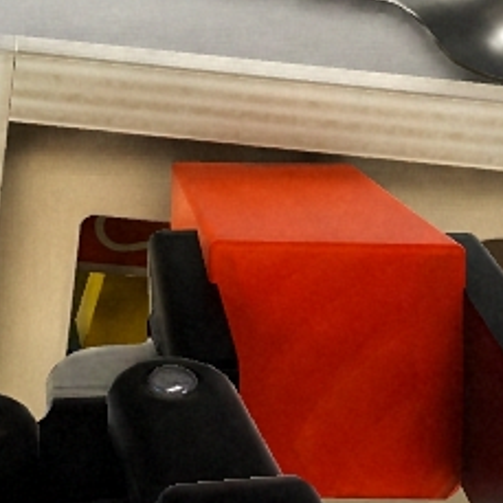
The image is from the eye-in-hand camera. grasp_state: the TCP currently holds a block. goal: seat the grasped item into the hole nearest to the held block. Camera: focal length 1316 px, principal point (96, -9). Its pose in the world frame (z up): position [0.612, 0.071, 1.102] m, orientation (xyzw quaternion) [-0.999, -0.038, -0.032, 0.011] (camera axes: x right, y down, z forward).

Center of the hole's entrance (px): (179, 335)
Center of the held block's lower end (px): (261, 253)
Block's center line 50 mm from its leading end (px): (319, 345)
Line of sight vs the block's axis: 15°
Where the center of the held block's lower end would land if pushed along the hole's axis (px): (260, 252)
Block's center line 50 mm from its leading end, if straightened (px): (341, 329)
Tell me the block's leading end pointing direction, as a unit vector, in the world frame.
[0.05, 0.04, -1.00]
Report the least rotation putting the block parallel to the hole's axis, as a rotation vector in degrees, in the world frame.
[-2, 3, 0]
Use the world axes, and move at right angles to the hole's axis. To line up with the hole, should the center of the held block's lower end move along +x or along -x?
-x
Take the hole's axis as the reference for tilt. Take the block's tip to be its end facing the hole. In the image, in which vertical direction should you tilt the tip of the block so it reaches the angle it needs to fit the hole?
Down
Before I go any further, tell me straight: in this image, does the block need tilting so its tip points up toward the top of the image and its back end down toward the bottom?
No
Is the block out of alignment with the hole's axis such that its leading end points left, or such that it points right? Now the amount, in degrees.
Right, 3°
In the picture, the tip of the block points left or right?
right
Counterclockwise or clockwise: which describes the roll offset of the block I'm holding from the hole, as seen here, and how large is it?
Counterclockwise, 6°.
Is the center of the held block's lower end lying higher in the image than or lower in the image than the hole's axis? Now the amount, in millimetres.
Higher, 13 mm
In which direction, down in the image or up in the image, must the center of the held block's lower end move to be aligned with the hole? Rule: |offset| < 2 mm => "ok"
Down
